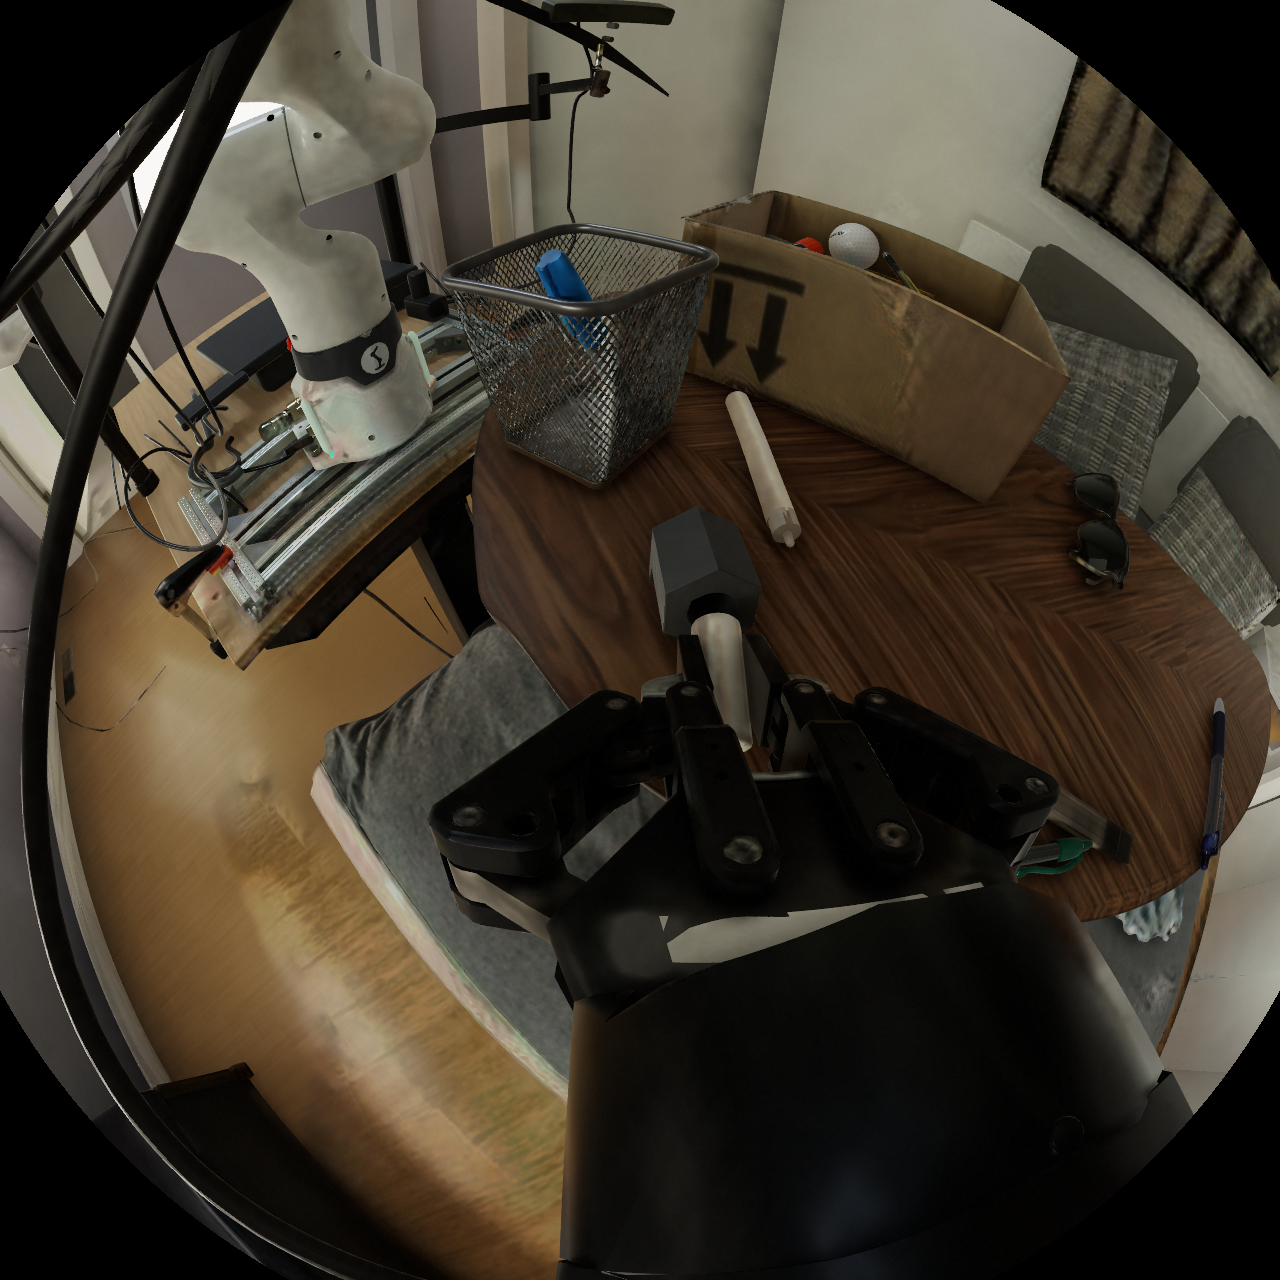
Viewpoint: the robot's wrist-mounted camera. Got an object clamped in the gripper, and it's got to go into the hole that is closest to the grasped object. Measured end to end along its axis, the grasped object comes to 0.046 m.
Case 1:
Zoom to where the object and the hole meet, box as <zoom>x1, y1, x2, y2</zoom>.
<zoom>620, 540, 830, 750</zoom>
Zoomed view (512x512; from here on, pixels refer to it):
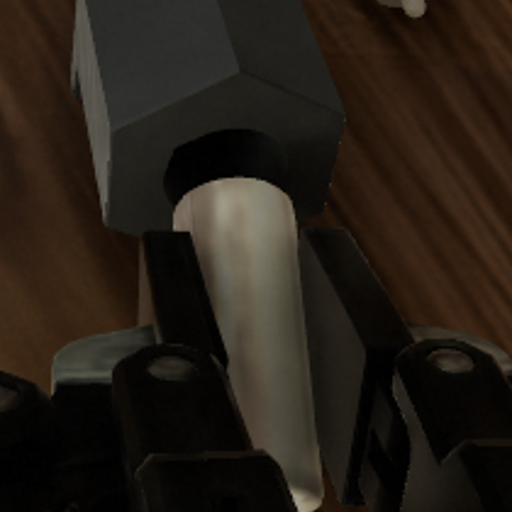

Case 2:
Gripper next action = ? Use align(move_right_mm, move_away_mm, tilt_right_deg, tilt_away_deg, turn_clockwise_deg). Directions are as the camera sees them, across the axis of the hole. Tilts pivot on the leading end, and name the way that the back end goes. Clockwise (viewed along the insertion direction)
align(0.3, -0.2, 8, -10, 0)

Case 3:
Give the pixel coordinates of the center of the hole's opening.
(224, 174)

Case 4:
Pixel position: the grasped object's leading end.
(230, 205)

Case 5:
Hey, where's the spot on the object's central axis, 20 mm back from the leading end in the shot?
(242, 329)

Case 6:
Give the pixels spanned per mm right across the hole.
6.7

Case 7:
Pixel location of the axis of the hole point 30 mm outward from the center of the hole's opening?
(267, 333)

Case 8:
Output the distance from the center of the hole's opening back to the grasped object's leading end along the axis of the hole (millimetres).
6.3

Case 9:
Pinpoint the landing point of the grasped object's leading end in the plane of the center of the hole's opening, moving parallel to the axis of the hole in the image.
(222, 175)

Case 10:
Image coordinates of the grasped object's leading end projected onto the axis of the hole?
(232, 204)

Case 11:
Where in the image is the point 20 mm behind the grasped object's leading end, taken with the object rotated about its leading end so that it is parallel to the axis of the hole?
(259, 313)

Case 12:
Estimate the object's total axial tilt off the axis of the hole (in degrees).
13
